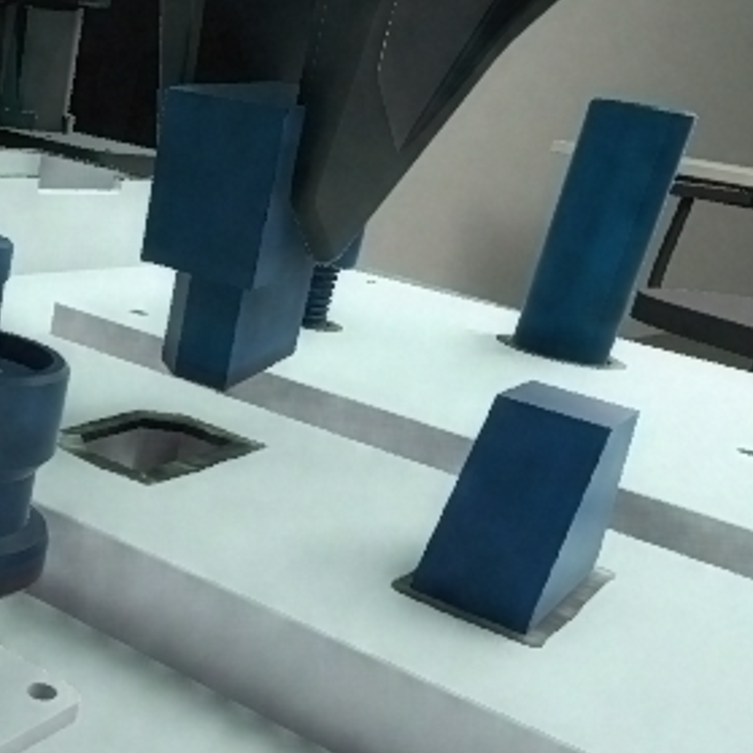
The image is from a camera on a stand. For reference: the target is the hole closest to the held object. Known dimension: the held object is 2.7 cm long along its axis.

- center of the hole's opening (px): [150, 440]
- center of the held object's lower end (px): [223, 359]
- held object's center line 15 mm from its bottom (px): [250, 217]
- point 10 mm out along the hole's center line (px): [170, 348]
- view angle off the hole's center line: 72°
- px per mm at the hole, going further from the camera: 2.9
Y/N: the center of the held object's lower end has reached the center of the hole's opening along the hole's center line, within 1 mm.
no
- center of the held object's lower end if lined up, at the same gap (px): [167, 362]
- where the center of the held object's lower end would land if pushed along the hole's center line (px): [205, 435]
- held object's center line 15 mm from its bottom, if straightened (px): [255, 216]
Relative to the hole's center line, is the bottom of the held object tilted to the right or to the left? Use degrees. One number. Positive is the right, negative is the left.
2
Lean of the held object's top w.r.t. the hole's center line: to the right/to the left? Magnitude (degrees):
2° left
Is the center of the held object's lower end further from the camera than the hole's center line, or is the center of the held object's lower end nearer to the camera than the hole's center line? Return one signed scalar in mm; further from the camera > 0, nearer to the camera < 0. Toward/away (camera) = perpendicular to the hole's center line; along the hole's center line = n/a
5.9
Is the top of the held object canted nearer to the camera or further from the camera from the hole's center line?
nearer
